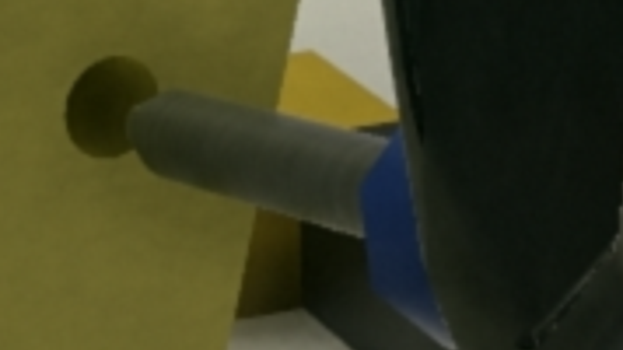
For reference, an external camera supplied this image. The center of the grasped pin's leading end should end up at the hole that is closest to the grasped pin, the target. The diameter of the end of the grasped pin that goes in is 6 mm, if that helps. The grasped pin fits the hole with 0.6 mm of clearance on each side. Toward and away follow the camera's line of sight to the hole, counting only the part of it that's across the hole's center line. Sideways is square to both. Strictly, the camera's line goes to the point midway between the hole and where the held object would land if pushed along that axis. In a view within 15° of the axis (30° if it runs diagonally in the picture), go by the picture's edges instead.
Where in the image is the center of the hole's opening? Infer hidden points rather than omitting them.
(112,107)

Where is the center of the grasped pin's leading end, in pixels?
(143,125)

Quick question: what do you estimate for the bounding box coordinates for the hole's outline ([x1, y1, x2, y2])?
[64, 55, 159, 158]

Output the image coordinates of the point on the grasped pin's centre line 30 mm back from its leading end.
(360,184)

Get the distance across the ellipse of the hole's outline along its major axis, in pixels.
107 px

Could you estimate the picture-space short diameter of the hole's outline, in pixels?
89 px

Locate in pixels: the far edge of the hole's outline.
(150,130)

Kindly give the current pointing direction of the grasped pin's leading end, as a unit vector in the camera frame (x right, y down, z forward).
[-0.31, -0.03, 0.95]

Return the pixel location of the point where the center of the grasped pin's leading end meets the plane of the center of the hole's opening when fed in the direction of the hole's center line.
(115,108)

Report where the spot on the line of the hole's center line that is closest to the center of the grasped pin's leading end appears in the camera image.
(140,124)

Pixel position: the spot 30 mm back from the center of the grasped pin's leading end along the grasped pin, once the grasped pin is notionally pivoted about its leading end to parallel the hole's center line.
(395,273)

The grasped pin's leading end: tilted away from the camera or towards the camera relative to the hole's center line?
Away

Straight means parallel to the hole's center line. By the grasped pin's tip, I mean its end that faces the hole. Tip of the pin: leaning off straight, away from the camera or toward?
Away

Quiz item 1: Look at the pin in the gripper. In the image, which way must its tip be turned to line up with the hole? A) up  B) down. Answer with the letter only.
A

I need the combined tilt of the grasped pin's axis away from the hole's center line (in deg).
12°
